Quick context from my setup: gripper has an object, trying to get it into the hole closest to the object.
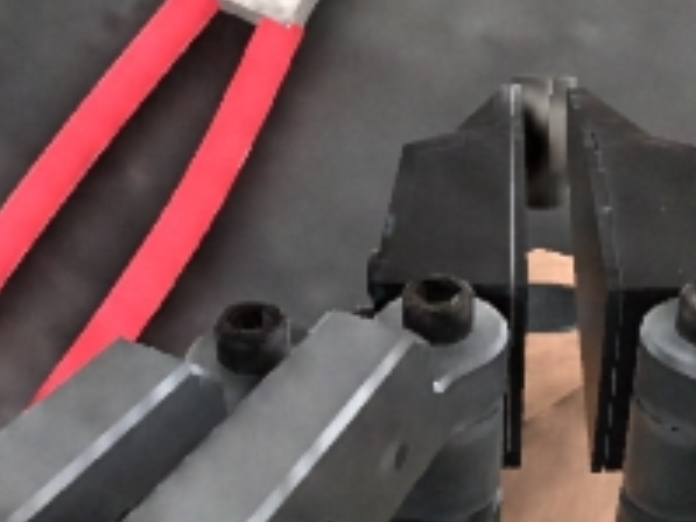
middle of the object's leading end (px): x=540, y=203
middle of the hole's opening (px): x=542, y=306
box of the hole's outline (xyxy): [490, 286, 594, 328]
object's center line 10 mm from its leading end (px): x=541, y=132
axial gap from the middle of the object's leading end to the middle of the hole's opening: 14.6 mm
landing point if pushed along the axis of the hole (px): x=538, y=299

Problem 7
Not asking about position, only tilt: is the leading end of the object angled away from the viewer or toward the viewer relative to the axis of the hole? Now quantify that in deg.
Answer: 8.5° toward

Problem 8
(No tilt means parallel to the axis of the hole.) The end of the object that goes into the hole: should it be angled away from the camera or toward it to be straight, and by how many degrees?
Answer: Away from the camera, 8.5°
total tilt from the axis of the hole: 8.5°
